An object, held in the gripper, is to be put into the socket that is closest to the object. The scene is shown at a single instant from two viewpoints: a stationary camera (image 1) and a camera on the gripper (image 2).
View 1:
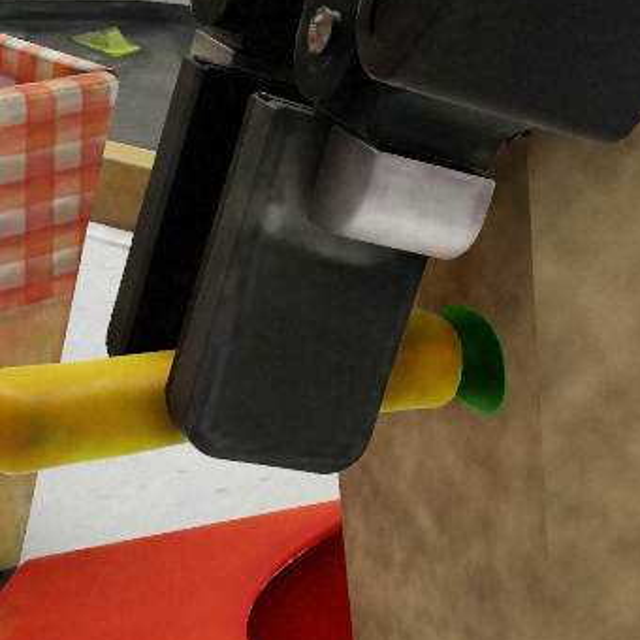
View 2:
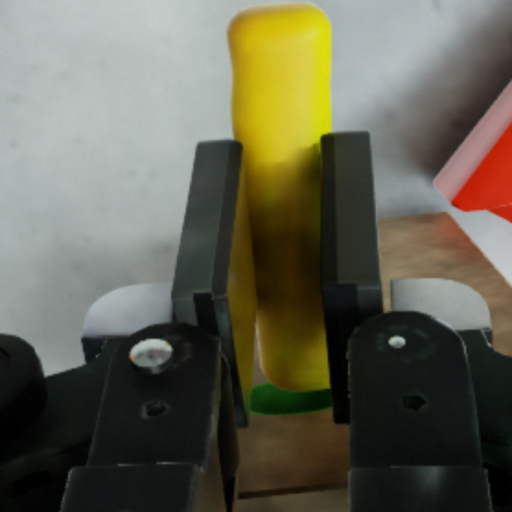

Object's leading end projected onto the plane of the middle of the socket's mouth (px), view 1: (462, 349)
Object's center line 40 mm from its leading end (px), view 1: (111, 402)
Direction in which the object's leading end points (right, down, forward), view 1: [0.80, -0.17, 0.58]
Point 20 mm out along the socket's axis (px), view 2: (282, 262)
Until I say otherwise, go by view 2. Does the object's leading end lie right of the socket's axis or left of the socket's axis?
Right
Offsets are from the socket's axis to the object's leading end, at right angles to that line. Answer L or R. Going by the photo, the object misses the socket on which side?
R
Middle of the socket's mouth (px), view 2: (295, 396)
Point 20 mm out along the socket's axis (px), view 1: (316, 391)
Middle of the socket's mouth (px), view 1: (471, 359)
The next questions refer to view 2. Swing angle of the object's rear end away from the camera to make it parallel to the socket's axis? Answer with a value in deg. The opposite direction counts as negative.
3
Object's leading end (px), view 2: (309, 381)
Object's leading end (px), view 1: (445, 353)
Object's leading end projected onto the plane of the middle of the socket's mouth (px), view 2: (311, 396)
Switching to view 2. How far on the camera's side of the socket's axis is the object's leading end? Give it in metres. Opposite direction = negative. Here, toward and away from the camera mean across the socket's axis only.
0.001
